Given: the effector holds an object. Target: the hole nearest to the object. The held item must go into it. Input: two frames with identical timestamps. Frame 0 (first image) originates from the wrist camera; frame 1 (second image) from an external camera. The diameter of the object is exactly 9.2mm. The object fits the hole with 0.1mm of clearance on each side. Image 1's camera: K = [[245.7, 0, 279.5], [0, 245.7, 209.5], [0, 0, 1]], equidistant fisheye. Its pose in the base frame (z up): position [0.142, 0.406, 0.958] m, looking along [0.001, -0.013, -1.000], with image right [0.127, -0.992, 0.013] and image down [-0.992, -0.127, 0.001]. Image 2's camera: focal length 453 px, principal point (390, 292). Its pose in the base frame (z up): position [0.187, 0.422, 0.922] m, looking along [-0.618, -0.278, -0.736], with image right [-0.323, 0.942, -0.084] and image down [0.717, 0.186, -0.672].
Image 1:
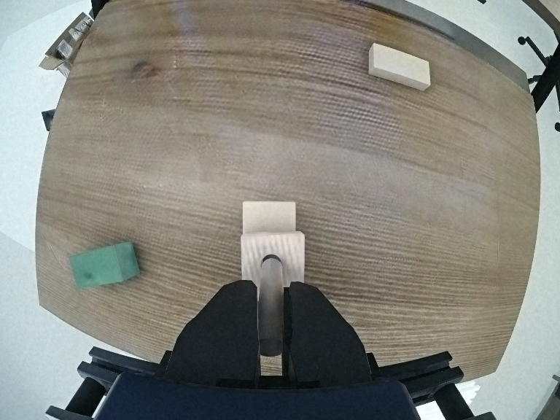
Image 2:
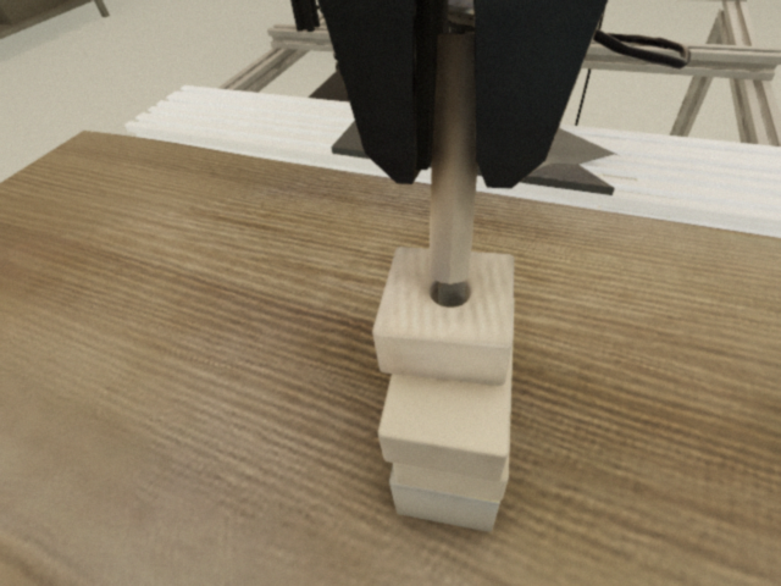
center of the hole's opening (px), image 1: (271, 264)
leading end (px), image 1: (271, 266)
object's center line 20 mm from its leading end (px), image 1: (271, 293)
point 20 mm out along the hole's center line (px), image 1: (270, 275)
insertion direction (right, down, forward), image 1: [-0.01, 0.00, 1.00]
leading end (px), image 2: (449, 274)
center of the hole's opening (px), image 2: (450, 290)
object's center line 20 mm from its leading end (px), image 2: (453, 188)
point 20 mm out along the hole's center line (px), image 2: (451, 224)
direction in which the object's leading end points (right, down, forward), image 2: [0.02, 0.87, 0.50]
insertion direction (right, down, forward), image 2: [0.08, 0.67, 0.74]
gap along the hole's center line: 5.4 mm
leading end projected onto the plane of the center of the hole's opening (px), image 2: (448, 291)
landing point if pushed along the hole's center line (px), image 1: (272, 264)

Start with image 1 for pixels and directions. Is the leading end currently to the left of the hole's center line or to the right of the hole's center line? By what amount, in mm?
0.3 mm right

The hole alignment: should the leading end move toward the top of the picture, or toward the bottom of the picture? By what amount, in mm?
0.2 mm down

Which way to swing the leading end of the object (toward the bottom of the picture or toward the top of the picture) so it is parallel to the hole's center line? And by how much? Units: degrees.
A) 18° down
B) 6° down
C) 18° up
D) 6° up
A

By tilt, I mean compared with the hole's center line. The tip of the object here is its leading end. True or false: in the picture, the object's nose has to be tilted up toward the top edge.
False
